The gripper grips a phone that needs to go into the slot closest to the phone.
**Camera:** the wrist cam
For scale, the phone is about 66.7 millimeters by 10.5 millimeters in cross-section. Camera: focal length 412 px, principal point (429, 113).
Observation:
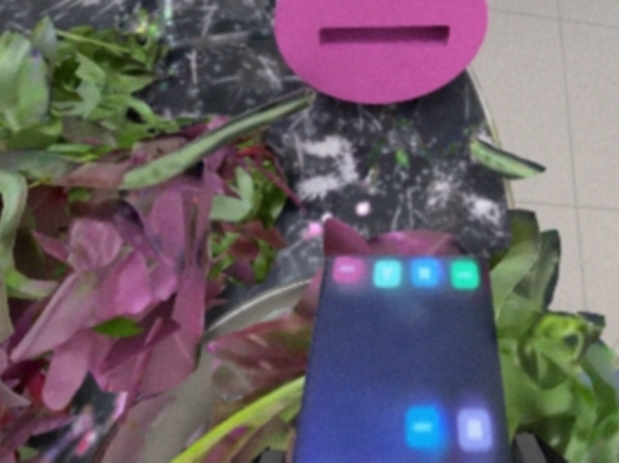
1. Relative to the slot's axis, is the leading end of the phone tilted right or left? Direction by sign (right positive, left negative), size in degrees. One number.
+8.5
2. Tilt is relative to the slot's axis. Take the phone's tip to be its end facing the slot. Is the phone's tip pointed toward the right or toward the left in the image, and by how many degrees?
Toward the right, 8.5°
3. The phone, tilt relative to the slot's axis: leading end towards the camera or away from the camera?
Away
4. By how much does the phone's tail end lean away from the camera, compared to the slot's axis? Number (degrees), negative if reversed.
-6.6
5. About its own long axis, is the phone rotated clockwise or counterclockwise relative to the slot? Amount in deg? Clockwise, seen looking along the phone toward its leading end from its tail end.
Counterclockwise, 2.9°
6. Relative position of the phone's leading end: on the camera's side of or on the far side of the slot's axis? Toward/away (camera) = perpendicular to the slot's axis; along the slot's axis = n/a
Far side
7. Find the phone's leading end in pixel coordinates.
(407, 259)
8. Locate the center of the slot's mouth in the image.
(385, 37)
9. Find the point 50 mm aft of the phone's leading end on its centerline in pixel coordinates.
(404, 404)
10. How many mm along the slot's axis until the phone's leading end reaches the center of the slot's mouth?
117.9 mm
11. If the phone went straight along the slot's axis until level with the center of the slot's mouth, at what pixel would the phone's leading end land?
(380, 59)
